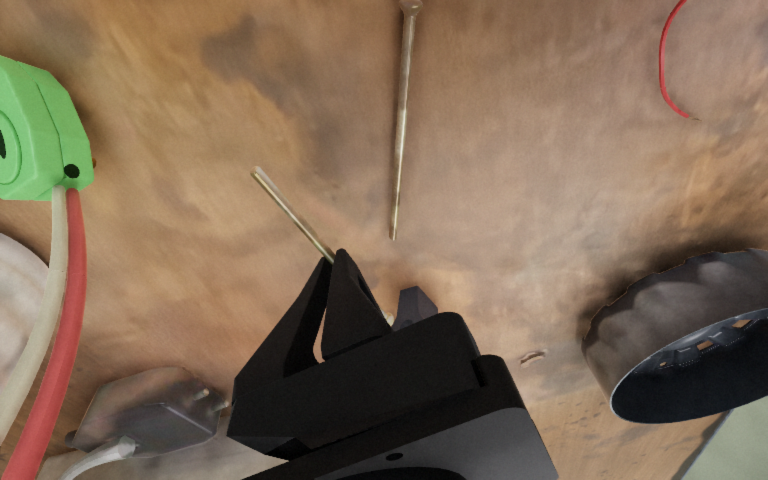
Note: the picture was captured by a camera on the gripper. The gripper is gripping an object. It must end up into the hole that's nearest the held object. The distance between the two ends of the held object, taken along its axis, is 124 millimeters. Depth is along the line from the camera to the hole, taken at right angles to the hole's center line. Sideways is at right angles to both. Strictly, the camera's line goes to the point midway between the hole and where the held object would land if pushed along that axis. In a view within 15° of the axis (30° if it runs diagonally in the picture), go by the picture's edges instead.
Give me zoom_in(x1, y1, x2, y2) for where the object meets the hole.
zoom_in(350, 260, 450, 360)
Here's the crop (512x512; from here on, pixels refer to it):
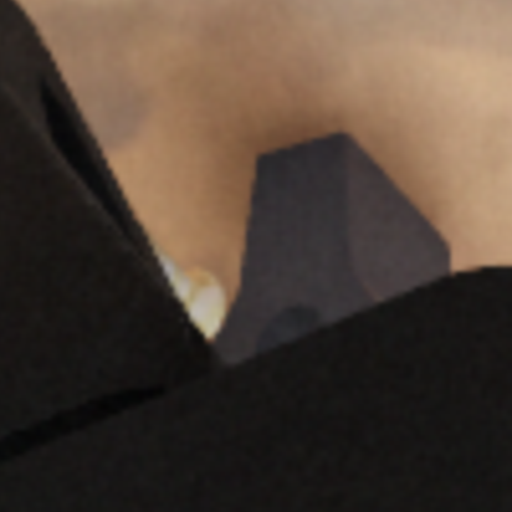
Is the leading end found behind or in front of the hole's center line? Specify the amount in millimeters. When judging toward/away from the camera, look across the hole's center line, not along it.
Behind, 4.3 mm
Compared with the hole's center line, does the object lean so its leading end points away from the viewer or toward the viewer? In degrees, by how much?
Away, 11°
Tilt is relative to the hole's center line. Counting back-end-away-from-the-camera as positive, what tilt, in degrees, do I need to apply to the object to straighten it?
11 degrees
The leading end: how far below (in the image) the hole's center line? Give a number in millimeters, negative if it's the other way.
4.6
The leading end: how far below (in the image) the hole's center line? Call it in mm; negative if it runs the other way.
4.6
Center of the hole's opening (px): (289, 345)
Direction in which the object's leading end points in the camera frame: [0.38, 0.57, 0.73]
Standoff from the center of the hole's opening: 10.5 mm
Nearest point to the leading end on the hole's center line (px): (242, 300)
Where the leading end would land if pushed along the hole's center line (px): (241, 356)
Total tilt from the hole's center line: 12°
